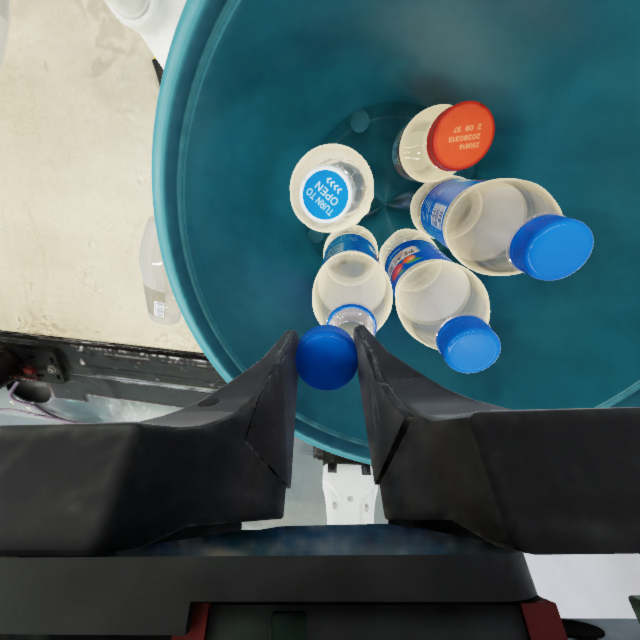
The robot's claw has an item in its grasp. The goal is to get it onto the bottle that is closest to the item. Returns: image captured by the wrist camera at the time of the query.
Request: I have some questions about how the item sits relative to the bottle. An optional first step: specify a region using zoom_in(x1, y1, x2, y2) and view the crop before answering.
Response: zoom_in(260, 280, 400, 420)
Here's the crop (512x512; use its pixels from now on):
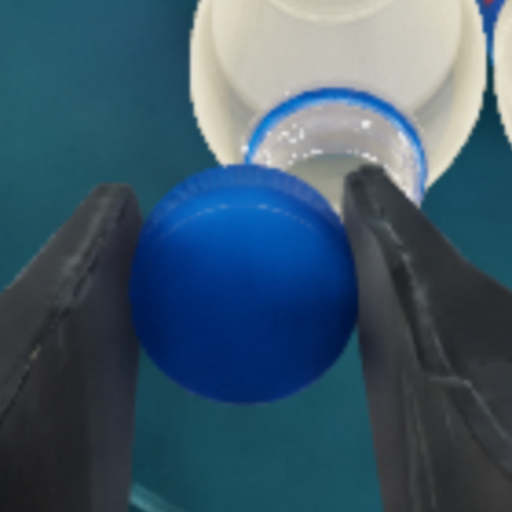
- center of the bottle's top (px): (334, 214)
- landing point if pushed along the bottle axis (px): (253, 194)
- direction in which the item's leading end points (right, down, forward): [0.02, -0.22, 0.98]
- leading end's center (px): (243, 269)

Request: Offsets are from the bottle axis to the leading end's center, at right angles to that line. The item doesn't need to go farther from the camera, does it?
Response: Yes, it does.

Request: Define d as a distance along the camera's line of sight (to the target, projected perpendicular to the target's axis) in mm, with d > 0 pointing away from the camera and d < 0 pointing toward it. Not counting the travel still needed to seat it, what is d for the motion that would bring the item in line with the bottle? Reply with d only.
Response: 2.8

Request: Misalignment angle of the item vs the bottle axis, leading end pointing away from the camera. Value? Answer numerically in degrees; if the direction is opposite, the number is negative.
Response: 14

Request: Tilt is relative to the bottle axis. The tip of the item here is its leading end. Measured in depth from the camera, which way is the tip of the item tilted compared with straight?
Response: Away from the camera
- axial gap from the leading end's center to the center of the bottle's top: 21.3 mm
